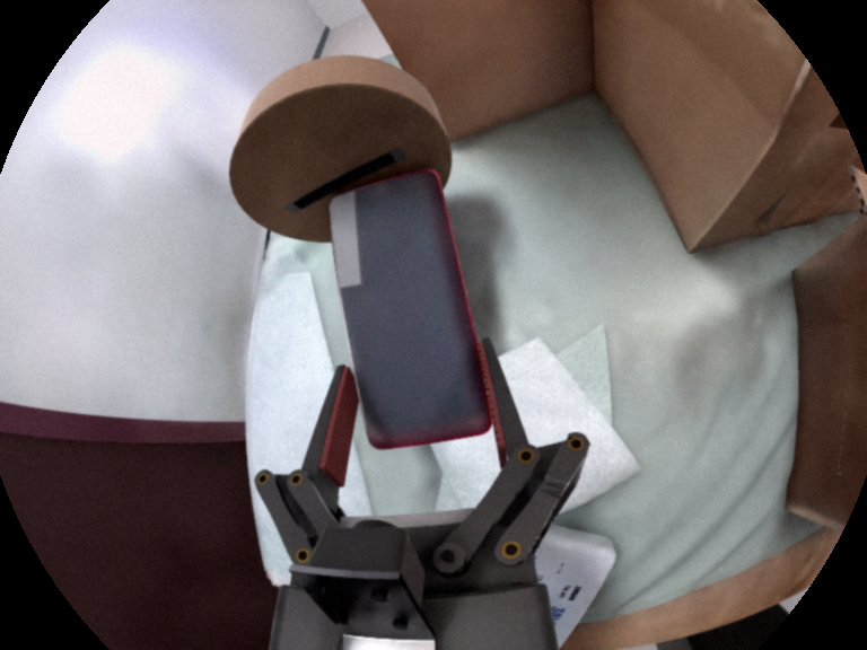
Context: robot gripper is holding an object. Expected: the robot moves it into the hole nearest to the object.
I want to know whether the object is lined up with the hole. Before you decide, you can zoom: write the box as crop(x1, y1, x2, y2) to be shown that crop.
crop(160, 0, 640, 480)
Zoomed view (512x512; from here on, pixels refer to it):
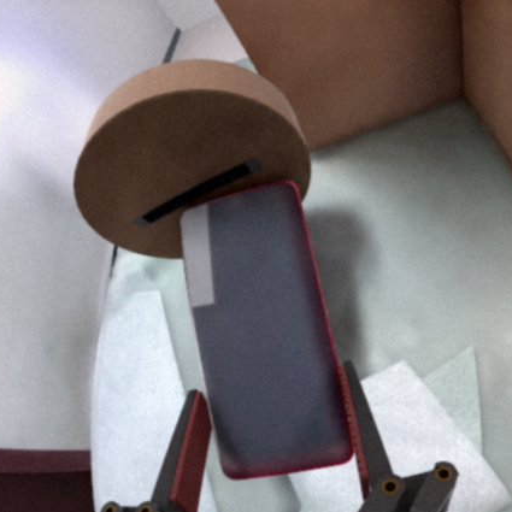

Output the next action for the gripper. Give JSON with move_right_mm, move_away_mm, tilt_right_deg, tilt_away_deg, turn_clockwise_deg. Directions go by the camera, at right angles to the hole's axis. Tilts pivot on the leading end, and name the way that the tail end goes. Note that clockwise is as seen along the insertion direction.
{"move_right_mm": -27.0, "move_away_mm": -2.7, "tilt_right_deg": -2, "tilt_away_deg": -12, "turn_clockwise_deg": -11}
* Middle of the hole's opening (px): [192, 194]
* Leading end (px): [235, 196]
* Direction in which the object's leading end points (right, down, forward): [-0.20, -0.98, 0.07]
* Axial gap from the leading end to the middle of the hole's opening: 4 mm
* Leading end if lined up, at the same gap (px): [193, 198]
